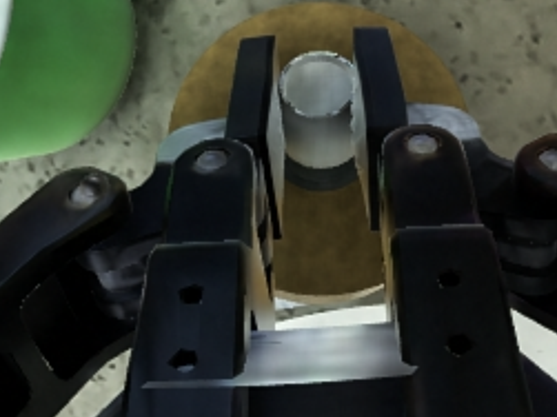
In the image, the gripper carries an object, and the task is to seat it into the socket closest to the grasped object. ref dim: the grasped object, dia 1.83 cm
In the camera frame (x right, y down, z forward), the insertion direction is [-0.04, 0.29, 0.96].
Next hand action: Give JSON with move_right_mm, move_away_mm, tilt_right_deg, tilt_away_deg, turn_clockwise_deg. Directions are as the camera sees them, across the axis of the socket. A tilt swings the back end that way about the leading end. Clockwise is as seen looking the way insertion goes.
{"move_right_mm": 0.0, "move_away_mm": 0.7, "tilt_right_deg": 5, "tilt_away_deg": -9, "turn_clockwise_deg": 0}
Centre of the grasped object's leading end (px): (322, 130)
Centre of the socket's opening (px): (321, 139)
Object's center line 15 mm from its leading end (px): (318, 94)
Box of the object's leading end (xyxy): [279, 92, 366, 169]
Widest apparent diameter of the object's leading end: 87 px
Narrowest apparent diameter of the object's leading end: 77 px
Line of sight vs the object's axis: 27 deg
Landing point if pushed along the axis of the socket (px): (321, 142)
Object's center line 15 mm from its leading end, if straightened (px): (325, 106)
